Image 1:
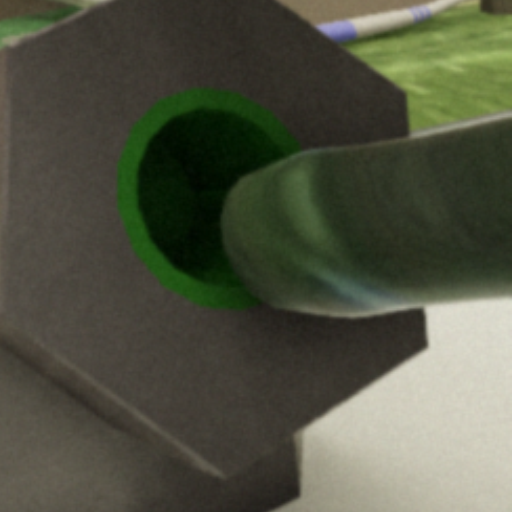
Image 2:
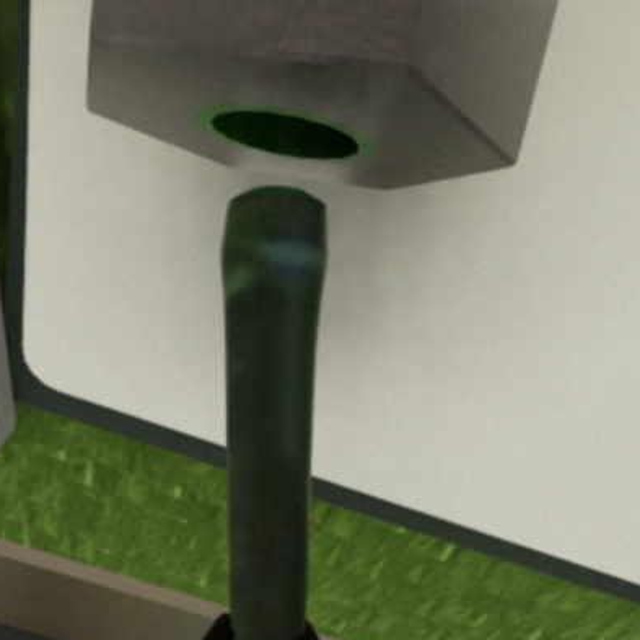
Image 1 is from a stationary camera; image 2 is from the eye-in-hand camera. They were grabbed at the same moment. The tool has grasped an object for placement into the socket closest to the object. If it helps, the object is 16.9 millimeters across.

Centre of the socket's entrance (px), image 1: (218, 195)
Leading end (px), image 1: (266, 240)
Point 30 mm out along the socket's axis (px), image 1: (394, 186)
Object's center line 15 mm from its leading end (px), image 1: (369, 226)
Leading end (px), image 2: (275, 192)
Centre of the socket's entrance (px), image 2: (284, 137)
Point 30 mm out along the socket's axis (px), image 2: (248, 342)
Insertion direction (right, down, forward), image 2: [0.17, -0.96, -0.20]
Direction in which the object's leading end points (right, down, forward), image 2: [0.02, -0.99, -0.13]
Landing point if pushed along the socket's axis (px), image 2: (283, 147)
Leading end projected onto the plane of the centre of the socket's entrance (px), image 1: (233, 239)
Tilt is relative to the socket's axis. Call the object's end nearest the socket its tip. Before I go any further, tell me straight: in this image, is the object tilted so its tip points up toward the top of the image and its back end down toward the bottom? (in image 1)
No
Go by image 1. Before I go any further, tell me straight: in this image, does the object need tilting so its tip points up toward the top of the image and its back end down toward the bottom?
Yes
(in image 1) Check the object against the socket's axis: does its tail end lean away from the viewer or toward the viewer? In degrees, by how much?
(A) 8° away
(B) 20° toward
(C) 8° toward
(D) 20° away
A
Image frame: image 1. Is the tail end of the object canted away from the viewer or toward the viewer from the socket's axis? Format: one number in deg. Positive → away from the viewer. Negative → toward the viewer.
8
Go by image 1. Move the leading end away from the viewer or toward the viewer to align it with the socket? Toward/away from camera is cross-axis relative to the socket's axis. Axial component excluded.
Toward
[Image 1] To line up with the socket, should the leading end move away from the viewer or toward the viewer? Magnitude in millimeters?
1.3 mm toward
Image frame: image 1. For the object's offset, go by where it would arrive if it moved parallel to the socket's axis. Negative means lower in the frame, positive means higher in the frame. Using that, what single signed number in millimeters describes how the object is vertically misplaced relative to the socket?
-5.3 mm
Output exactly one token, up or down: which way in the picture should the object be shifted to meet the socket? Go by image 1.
up
